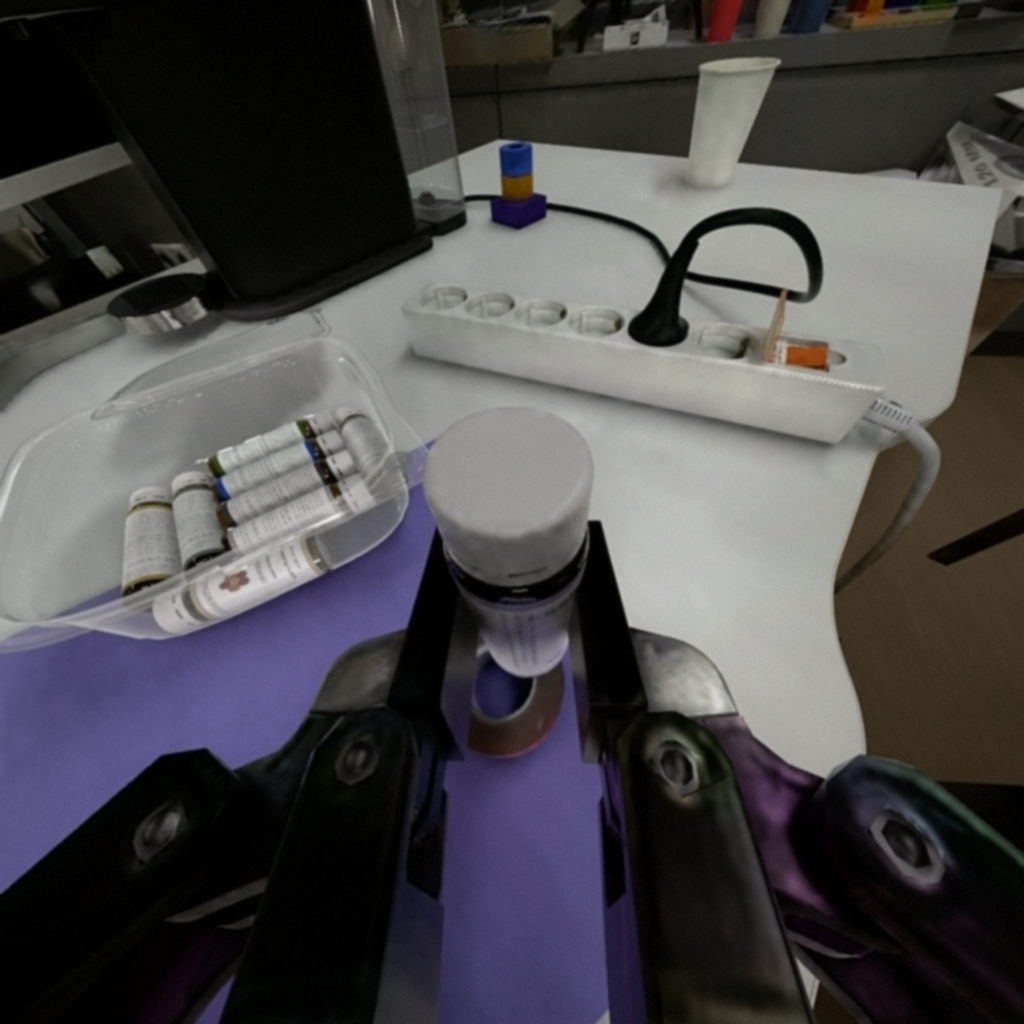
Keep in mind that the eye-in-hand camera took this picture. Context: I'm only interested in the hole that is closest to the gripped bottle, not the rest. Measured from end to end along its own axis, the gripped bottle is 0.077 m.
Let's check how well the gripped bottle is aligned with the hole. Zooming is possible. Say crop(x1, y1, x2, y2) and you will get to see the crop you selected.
crop(380, 430, 720, 770)
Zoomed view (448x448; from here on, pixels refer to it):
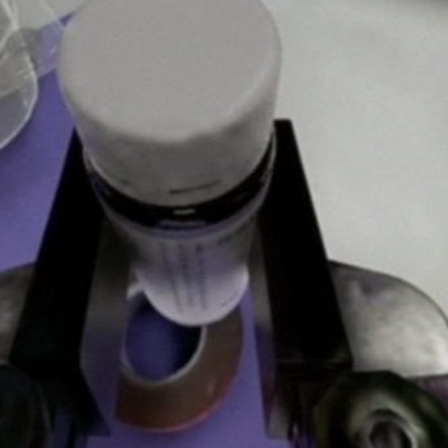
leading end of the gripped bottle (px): (194, 272)
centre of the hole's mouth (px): (157, 327)
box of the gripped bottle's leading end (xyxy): [143, 222, 246, 328]
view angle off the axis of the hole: 11.4°
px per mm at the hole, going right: 3.3
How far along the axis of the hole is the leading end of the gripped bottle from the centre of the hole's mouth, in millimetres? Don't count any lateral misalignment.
Unclear from nearly end-on: roughly 42 to 58 mm. A look from the side would help.
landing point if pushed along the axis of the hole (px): (199, 313)
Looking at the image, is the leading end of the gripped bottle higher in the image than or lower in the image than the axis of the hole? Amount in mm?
higher, 3.6 mm
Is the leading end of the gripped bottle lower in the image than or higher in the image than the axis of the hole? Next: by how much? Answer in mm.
higher, 3.6 mm
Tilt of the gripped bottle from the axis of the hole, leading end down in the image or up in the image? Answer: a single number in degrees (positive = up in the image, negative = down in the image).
0.2
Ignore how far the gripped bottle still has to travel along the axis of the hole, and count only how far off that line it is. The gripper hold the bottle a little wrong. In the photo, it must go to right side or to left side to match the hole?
Left side
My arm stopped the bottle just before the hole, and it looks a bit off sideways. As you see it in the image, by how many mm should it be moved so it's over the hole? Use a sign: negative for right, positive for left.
+12.7 mm
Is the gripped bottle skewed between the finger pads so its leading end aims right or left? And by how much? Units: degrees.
right, 0.1°
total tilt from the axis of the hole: 0.2°
